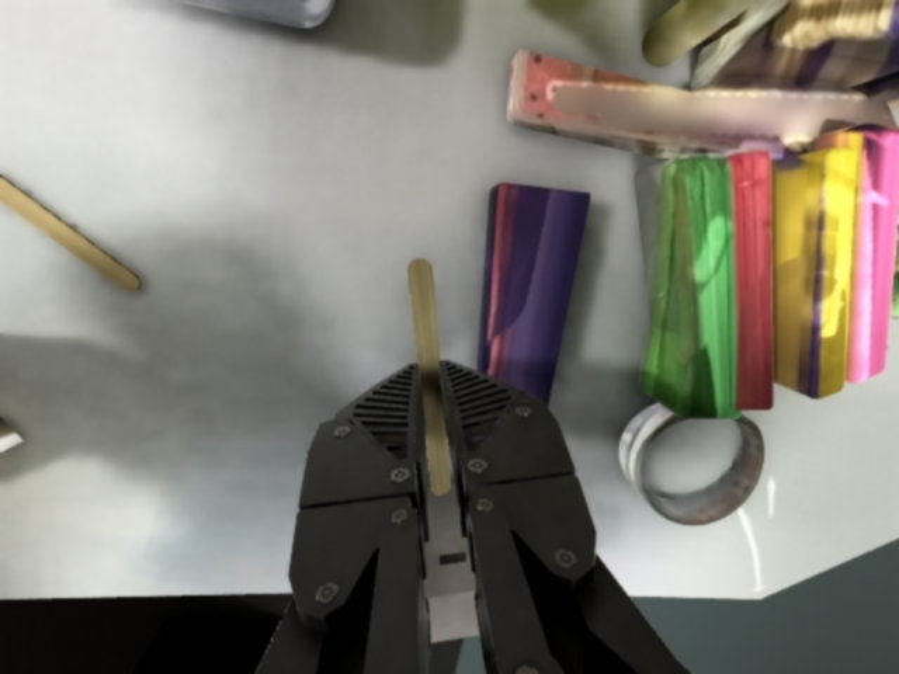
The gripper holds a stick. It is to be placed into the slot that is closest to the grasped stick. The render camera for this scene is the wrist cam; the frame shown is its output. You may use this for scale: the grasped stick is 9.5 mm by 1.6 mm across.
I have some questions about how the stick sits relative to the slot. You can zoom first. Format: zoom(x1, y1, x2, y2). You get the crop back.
zoom(350, 420, 520, 590)
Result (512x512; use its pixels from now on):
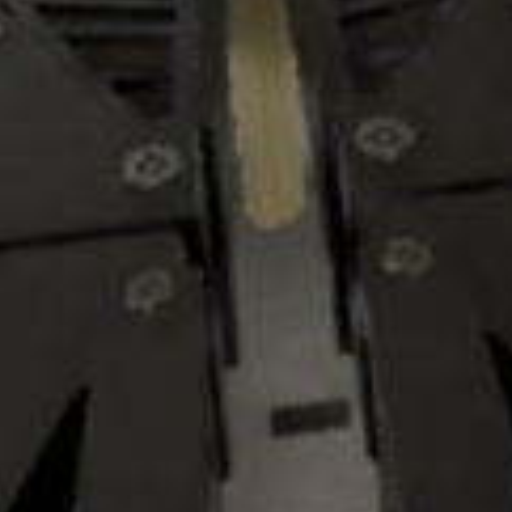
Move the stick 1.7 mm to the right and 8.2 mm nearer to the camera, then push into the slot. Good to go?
Not yet. Turn the stick 14° clockwise, as seen from its tail end. Then make that move, and push it straight in.
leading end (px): (277, 222)
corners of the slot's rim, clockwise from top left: (269, 409), (348, 397), (353, 426), (271, 438)
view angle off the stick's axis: 47°
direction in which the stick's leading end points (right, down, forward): [0.07, 0.95, 0.31]
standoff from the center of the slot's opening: 31.4 mm
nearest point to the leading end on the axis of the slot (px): (292, 260)
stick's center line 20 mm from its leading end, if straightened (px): (265, 115)
